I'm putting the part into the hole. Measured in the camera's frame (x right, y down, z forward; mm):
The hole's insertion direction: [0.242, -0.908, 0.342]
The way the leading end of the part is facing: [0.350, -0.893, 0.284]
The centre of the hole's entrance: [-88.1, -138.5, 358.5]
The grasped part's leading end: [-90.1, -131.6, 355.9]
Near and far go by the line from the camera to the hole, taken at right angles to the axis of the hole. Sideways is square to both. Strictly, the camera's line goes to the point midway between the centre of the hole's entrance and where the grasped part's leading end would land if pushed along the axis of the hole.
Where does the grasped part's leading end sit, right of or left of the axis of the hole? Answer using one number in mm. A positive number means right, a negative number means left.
-0.2
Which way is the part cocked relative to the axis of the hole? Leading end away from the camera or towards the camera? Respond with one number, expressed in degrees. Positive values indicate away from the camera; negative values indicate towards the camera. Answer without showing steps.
-5
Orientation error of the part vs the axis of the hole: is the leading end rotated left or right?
right
